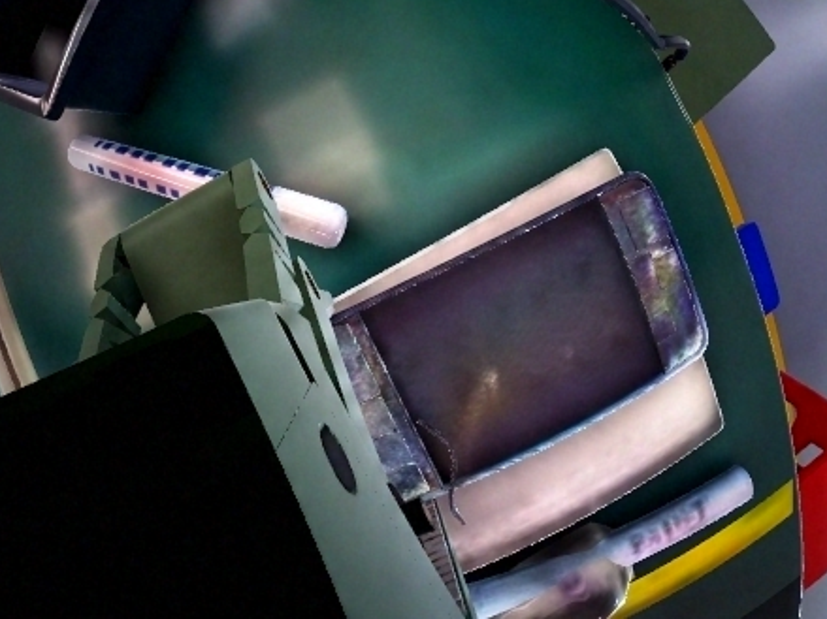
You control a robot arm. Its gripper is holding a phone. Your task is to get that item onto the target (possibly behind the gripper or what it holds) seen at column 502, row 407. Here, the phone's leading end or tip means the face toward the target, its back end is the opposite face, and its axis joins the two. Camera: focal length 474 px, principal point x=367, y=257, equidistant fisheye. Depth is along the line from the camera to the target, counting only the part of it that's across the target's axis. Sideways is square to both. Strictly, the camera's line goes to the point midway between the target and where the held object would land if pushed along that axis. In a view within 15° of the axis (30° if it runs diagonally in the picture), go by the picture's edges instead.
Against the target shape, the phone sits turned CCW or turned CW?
CW
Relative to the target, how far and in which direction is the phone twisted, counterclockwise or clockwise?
It's twisted 3.5° clockwise.
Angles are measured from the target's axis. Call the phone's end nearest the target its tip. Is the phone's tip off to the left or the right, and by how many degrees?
The left, 2.6°
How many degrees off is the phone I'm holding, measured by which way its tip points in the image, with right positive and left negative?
-2.6°
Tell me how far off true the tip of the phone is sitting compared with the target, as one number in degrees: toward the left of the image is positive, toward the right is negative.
2.6°
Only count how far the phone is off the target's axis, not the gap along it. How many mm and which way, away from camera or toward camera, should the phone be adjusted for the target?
20.2 mm away from the camera.
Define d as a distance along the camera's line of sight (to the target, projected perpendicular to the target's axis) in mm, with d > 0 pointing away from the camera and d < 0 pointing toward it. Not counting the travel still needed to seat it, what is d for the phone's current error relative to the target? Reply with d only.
-20.2
